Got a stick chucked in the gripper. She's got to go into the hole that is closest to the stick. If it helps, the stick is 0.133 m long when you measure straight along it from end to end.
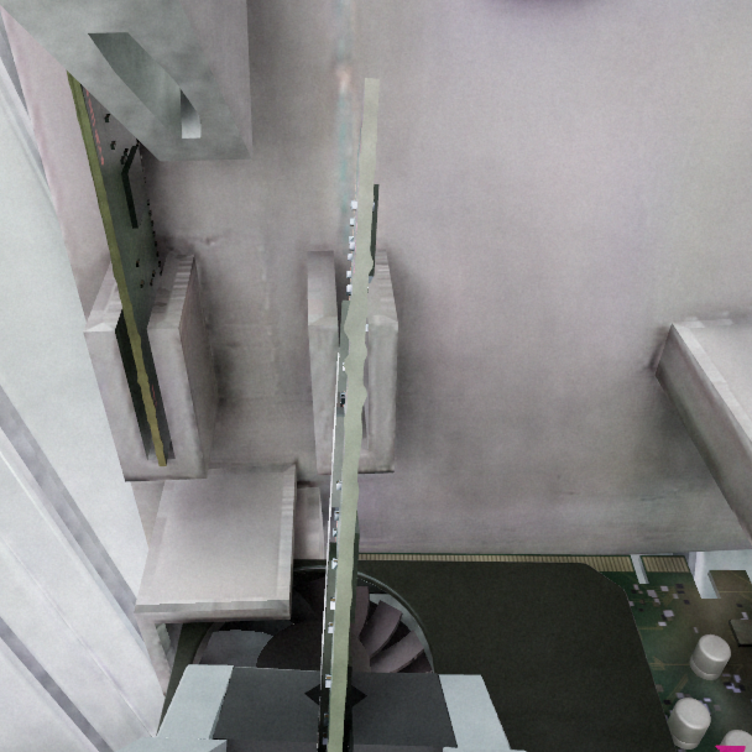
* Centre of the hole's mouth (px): (161, 96)
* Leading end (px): (366, 125)
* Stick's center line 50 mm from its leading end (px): (340, 586)
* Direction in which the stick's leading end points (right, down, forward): [0.06, -1.00, -0.03]
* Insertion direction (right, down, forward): [-0.03, -1.00, -0.05]
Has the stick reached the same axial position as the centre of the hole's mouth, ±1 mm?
Yes
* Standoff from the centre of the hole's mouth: 1 mm
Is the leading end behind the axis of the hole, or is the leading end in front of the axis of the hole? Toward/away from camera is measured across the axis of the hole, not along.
Behind
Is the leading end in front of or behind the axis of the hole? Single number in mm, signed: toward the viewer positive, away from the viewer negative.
-7
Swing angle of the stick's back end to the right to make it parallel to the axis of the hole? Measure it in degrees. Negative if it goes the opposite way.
5
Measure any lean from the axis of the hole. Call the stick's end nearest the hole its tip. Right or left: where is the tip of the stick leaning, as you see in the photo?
right
